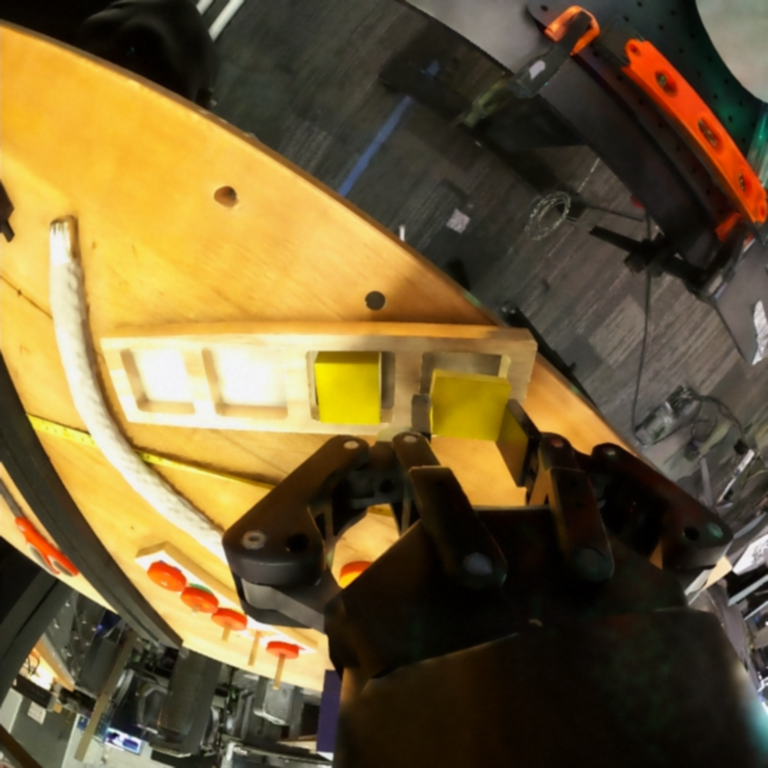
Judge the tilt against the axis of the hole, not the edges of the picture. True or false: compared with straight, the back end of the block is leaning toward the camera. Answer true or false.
true

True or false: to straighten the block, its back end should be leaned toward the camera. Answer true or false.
false

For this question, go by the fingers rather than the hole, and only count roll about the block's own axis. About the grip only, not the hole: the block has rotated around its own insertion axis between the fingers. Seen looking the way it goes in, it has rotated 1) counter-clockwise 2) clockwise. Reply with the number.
2

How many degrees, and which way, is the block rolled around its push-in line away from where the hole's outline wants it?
5° clockwise.
